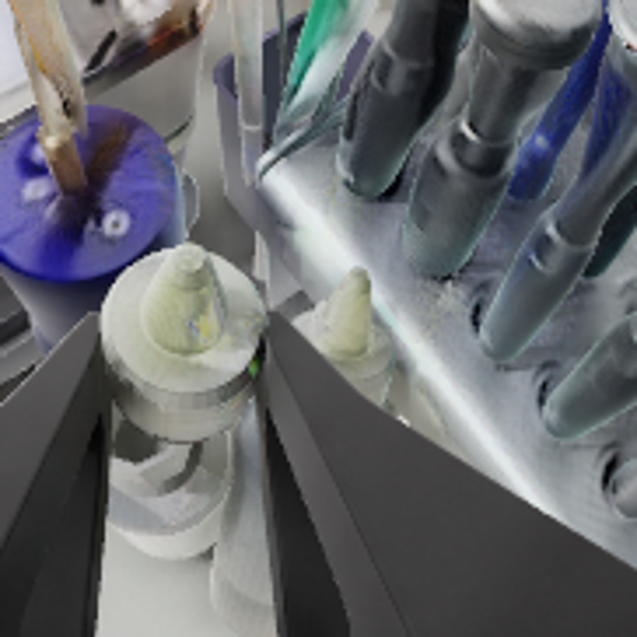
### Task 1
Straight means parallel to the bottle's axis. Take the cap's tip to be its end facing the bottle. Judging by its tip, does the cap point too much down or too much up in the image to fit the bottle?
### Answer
down
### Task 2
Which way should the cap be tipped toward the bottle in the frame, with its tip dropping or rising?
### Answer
rising
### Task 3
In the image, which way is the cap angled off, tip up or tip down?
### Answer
Tip down
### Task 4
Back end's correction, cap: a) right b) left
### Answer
b
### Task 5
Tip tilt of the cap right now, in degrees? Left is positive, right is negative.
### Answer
+6°
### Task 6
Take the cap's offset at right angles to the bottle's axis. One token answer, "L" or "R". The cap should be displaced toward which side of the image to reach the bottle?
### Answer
L
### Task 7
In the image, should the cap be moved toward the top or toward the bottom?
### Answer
Bottom
